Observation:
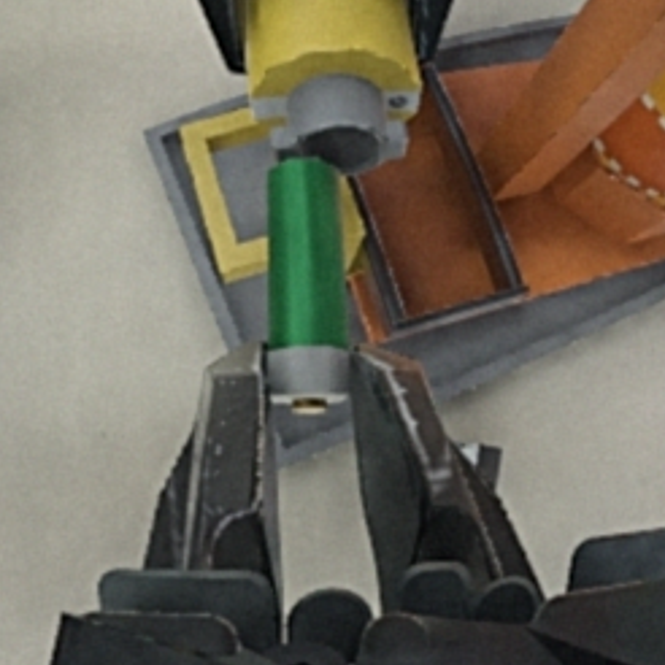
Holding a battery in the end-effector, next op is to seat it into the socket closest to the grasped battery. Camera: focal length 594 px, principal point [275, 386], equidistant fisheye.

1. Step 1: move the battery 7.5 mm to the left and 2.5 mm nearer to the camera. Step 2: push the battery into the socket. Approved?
No. That move goes the wrong way. Shift the battery 7.5 mm to the right and 2.5 mm nearer to the camera. Then guide it straight in.
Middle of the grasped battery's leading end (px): [302, 174]
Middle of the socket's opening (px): [339, 152]
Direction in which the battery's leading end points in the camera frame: [-0.02, -0.99, 0.14]
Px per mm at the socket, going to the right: 5.2
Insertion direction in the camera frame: [-0.03, -0.99, 0.16]
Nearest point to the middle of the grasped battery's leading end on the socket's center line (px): [341, 165]
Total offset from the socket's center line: 7.9 mm
